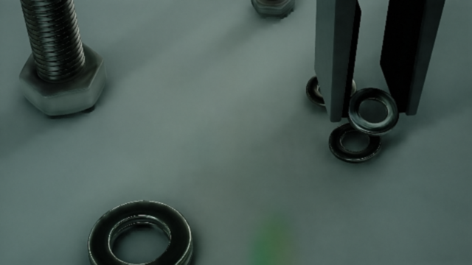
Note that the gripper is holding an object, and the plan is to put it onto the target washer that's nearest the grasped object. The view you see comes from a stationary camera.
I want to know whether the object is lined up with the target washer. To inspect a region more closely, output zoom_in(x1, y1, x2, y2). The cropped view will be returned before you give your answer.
zoom_in(300, 50, 450, 200)
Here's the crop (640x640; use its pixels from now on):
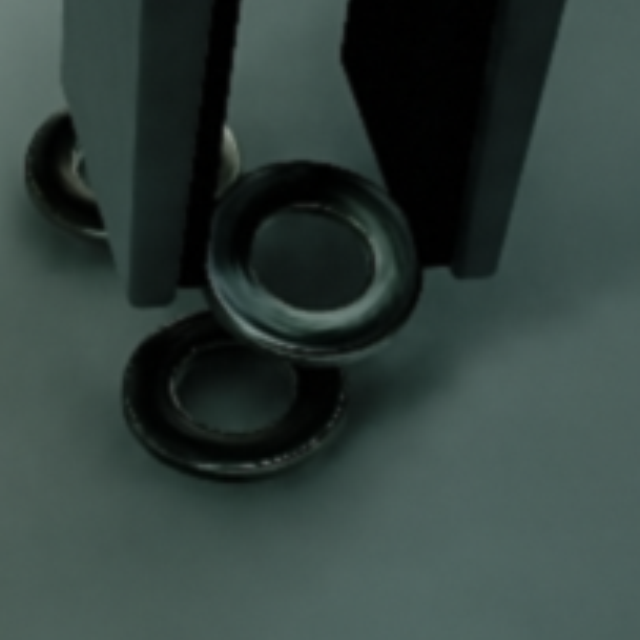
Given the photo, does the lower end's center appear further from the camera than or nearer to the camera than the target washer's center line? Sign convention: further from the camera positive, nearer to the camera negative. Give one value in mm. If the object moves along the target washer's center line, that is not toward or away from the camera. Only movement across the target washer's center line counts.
5.6
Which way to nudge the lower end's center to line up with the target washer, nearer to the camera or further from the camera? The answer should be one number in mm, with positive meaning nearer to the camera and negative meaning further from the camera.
5.6
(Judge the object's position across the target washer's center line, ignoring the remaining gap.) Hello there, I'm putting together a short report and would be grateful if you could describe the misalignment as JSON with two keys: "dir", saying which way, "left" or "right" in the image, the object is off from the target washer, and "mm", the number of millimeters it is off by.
{"dir": "right", "mm": 6.0}
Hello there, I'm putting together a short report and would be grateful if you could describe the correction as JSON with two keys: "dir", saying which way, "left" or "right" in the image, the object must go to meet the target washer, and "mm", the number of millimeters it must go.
{"dir": "left", "mm": 6.0}
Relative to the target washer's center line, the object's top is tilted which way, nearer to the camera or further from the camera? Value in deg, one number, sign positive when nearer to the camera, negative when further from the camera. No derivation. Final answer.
14
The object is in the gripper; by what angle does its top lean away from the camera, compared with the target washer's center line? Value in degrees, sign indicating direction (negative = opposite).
-14
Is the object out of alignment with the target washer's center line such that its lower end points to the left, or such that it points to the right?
Left
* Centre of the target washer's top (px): (235, 385)
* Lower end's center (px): (307, 267)
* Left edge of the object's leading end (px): (194, 256)
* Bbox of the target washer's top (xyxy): [120, 304, 348, 469]
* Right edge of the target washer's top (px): (349, 388)
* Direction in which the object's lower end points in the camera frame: [-0.08, 0.47, 0.88]
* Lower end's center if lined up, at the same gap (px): (236, 312)
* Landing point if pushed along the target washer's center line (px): (305, 340)
